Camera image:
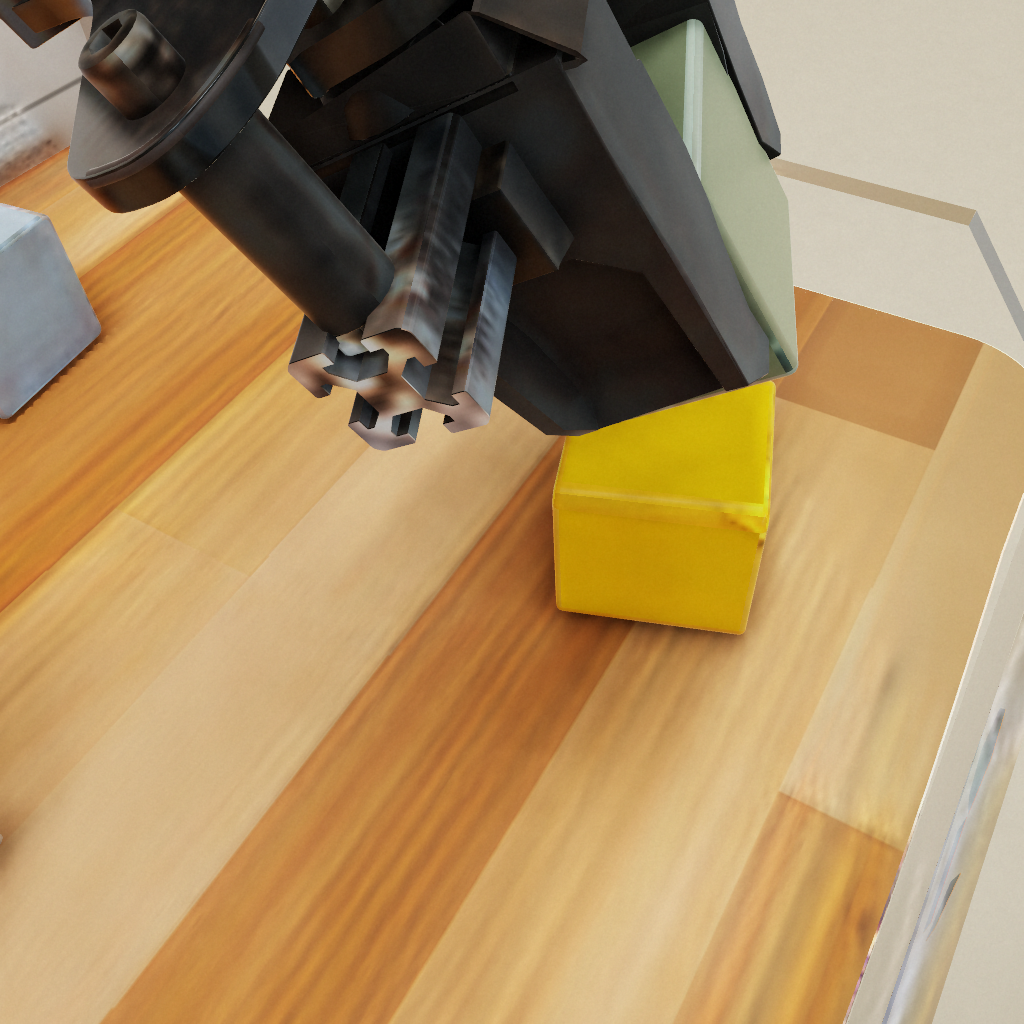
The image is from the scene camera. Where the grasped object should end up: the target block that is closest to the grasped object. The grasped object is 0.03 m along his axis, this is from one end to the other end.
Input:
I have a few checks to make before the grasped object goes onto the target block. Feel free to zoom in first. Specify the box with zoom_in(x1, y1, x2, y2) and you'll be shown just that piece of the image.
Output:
zoom_in(350, 110, 900, 660)
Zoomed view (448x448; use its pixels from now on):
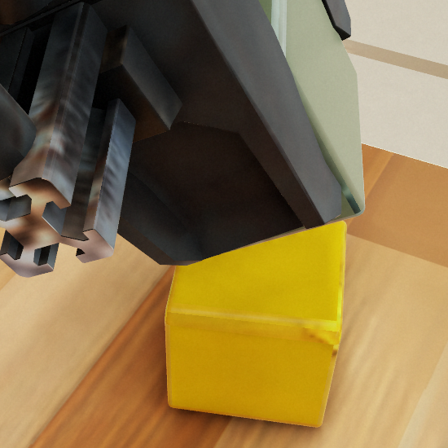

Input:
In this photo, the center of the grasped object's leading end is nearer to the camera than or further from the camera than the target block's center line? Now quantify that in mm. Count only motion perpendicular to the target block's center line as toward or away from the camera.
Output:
further, 0.3 mm

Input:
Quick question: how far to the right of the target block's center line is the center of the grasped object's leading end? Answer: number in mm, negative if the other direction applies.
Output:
+0.5

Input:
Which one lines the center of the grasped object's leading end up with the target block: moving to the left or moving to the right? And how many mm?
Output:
left, 0.5 mm

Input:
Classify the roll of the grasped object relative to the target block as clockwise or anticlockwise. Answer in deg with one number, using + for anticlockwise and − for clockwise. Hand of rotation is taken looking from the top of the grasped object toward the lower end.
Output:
+3

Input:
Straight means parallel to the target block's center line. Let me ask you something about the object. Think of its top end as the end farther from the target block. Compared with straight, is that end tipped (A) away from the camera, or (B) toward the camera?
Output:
B

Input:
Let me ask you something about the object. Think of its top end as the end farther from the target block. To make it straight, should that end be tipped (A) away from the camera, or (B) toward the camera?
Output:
A

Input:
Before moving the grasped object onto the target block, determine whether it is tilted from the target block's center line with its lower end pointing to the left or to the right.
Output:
right
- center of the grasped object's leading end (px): (272, 172)
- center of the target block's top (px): (260, 262)
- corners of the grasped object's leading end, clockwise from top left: (196, 136), (360, 76), (368, 217), (183, 269)
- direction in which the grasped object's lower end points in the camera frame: [0.53, 0.51, 0.68]
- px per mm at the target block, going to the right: 5.7
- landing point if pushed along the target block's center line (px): (263, 261)
